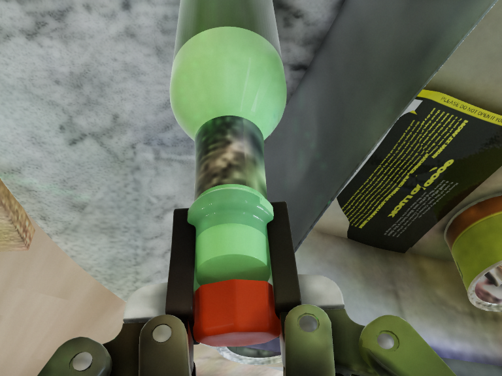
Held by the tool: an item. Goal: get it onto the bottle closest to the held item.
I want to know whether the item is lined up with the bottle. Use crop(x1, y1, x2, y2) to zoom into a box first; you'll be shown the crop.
crop(170, 230, 310, 370)
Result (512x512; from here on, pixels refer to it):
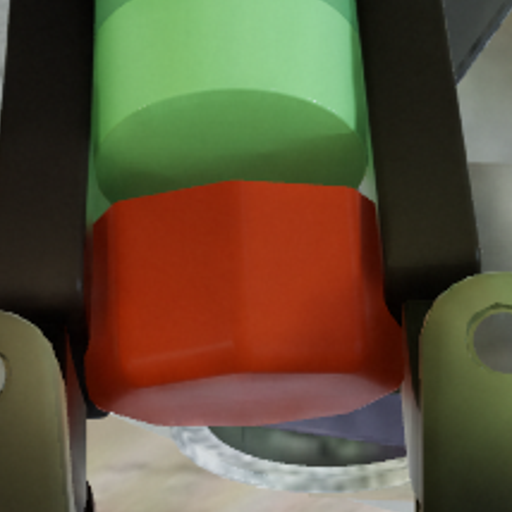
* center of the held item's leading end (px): [238, 225]
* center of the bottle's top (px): [230, 169]
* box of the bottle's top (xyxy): [92, 87, 369, 242]
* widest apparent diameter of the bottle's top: 278 px
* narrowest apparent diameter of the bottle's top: 155 px
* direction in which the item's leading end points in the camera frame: [-0.07, -0.88, 0.47]
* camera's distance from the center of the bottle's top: 14.2 cm
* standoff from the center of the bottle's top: 4 mm
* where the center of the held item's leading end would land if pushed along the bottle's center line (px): [237, 186]

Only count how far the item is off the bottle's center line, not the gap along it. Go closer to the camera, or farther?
Closer.

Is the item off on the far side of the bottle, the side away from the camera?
Yes

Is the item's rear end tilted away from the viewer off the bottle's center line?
yes
